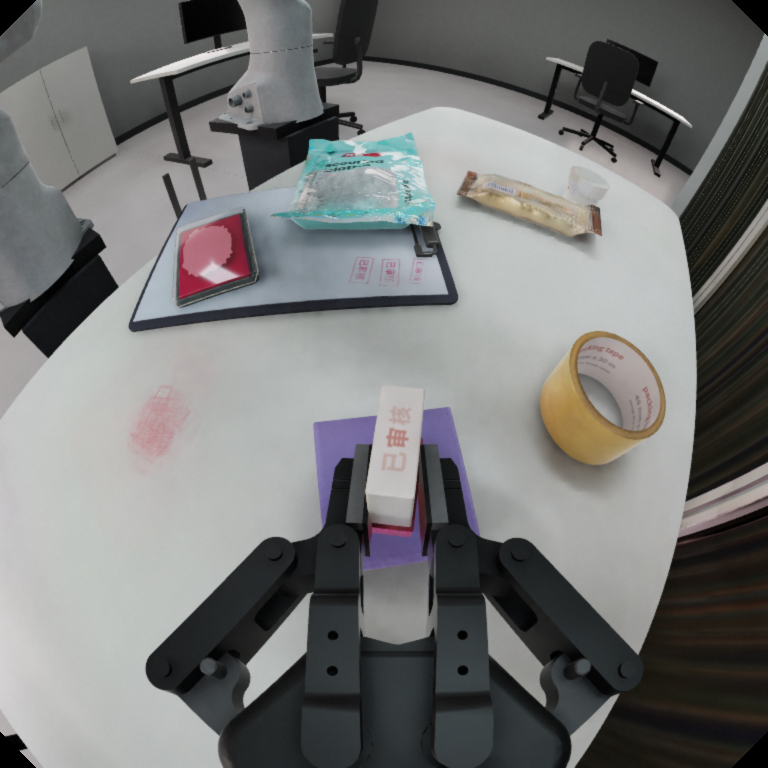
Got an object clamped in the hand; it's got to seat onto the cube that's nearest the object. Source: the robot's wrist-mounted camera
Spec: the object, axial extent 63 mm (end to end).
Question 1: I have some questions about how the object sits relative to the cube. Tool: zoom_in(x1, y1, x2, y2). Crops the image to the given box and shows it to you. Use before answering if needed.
zoom_in(260, 310, 630, 680)
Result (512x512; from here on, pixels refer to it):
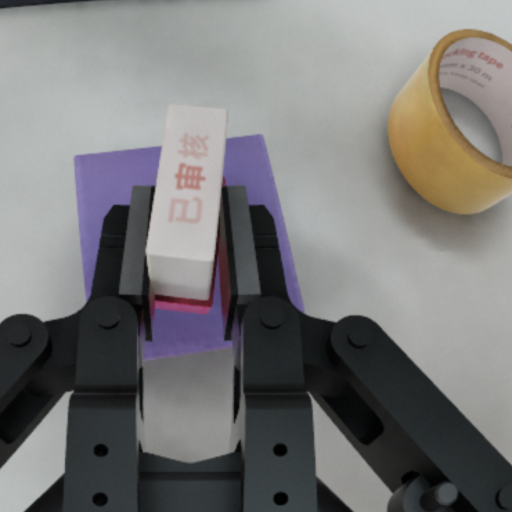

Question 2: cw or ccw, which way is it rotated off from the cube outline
cw

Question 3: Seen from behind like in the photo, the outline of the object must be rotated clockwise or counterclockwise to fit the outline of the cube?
counterclockwise

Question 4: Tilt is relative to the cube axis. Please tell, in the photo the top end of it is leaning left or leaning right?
left

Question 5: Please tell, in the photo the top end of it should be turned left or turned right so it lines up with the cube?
right

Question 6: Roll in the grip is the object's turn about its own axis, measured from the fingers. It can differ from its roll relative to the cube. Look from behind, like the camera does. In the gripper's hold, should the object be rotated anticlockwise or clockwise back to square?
It should be rotated anticlockwise by 7 degrees.

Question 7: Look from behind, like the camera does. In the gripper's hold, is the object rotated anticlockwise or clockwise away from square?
It's rotated clockwise by 7 degrees.

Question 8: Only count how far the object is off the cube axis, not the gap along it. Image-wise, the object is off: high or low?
Low

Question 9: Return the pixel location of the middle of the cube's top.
[186, 242]

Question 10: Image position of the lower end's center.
[186, 252]

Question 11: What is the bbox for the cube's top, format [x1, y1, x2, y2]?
[72, 132, 309, 365]

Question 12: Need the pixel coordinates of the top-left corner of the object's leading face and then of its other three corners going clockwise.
[166, 192], [220, 199], [208, 314], [150, 307]

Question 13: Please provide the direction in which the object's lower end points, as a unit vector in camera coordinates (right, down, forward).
[0.02, 0.51, 0.86]

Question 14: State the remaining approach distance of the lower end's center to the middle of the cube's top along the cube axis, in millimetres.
Hard to tell from nearly end-on: roughly 0 to 15 mm. A side view would settle it.

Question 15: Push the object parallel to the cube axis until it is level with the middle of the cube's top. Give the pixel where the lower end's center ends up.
[186, 254]

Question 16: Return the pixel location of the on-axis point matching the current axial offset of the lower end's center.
[187, 239]
